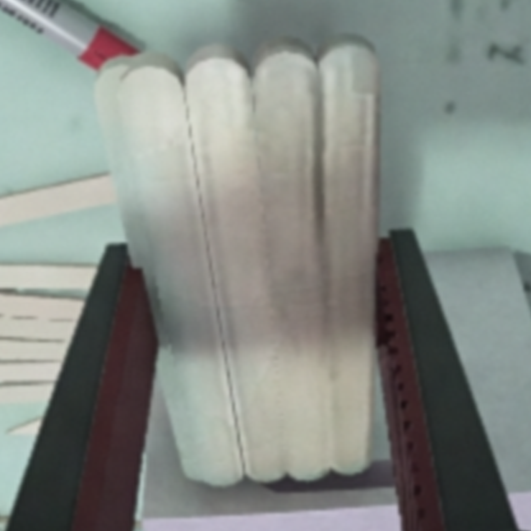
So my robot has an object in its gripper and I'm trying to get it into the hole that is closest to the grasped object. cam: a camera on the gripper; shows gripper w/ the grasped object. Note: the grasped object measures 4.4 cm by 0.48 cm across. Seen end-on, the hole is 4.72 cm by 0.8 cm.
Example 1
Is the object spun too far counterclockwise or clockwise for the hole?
Counterclockwise
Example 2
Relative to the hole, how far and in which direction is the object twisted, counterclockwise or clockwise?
It's twisted 1.9° counterclockwise.
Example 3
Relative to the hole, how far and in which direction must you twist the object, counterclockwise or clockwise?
Twist it 1.9° clockwise.
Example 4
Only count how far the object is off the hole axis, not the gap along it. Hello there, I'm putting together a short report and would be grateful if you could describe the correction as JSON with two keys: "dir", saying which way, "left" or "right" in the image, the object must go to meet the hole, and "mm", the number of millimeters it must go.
{"dir": "right", "mm": 19}
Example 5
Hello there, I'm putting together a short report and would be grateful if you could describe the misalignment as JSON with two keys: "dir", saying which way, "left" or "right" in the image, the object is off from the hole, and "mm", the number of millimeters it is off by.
{"dir": "left", "mm": 19}
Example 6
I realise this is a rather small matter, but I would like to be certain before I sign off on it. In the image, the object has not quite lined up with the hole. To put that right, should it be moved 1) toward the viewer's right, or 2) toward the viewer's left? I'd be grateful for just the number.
1
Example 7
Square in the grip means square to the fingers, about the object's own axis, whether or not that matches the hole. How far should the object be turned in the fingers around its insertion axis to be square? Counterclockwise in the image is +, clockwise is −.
-2.6°
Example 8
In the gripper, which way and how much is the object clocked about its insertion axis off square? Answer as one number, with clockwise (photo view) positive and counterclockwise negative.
-2.6°
